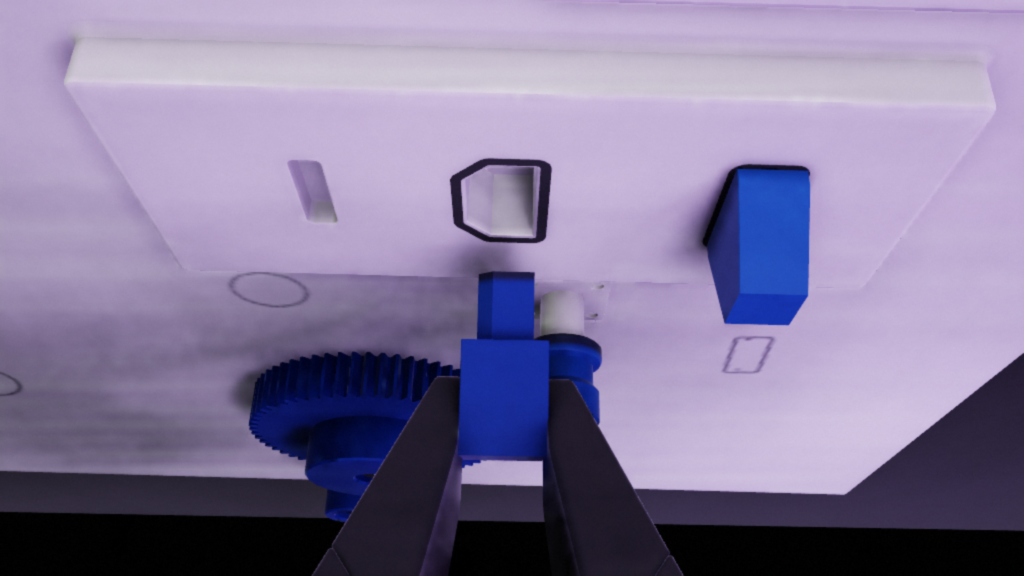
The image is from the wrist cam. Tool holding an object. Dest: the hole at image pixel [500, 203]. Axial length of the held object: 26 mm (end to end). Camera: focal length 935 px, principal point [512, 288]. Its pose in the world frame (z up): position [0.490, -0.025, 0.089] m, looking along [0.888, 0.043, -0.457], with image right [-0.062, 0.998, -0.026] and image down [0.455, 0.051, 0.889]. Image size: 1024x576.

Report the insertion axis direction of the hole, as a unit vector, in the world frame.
[0.00, 0.00, -1.00]

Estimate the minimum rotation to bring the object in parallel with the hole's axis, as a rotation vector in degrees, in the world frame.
[1, -15, 0]

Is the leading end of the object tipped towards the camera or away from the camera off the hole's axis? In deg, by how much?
towards, 15°

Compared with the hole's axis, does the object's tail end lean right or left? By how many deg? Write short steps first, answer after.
Leading end at [506, 284]
20 mm back along its center line: [503, 416]
If it were straight, that would be at [502, 409]
The difference has a component of 1.7 px right
At about 6.93 px/mm, that's 1.7 / 6.93 = 0.2 mm
Its tail end leans asin(0.2 / 20) = 1° that way, so its leading end points left
Answer: right, 1°

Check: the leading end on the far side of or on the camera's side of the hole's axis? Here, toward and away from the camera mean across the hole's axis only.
far side

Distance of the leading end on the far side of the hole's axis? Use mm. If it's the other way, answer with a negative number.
9.5

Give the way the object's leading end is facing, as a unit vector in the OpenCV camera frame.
[0.02, -0.98, 0.21]

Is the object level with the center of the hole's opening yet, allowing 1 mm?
no

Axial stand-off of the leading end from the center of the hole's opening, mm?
8.4 mm

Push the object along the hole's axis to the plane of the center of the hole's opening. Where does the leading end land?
[507, 236]
